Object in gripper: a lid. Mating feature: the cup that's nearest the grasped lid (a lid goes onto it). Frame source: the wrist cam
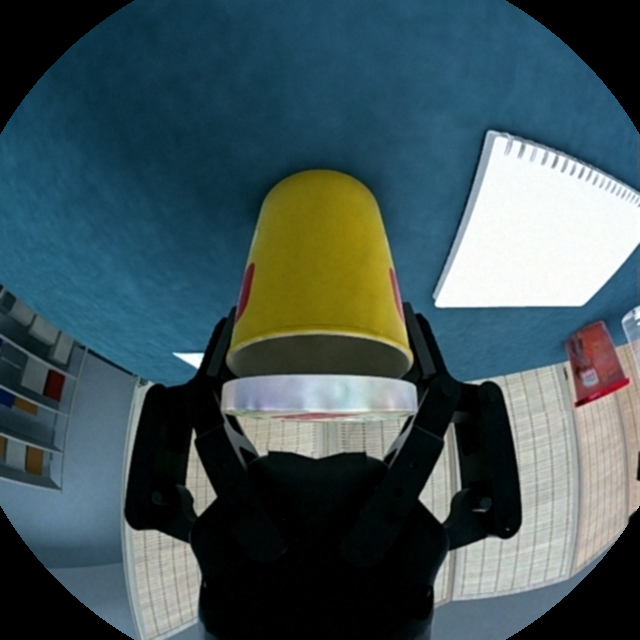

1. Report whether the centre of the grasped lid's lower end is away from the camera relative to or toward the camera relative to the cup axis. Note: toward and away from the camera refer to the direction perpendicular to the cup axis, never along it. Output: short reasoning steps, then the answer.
Leading end at [319, 395], cup at [319, 374]
Gap along the axis ≈ 6.7 mm
Pushed straight on, it lands at [319, 378]
Its miss has a component of 4.4 px away from the camera
Scale that way ≈ 0.79 px/mm
Offset = 4.4 / 0.79 = 5.6 mm
Answer: Away
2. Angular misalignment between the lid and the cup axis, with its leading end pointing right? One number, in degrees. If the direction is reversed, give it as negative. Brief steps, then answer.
Leading end at [319, 395]
10 mm back along its center line: [319, 421]
If it were straight, that would be at [319, 421]
The difference has a component of 0.1 px left
At about 2.75 px/mm, that's 0.1 / 2.75 = 0.0 mm
Its rear end leans asin(0.0 / 10) = 0° that way
Answer: 0
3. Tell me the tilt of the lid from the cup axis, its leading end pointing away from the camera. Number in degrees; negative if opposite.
-5
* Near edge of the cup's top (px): [319, 331]
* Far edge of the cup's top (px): [319, 395]
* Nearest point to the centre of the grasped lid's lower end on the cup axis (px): [319, 391]
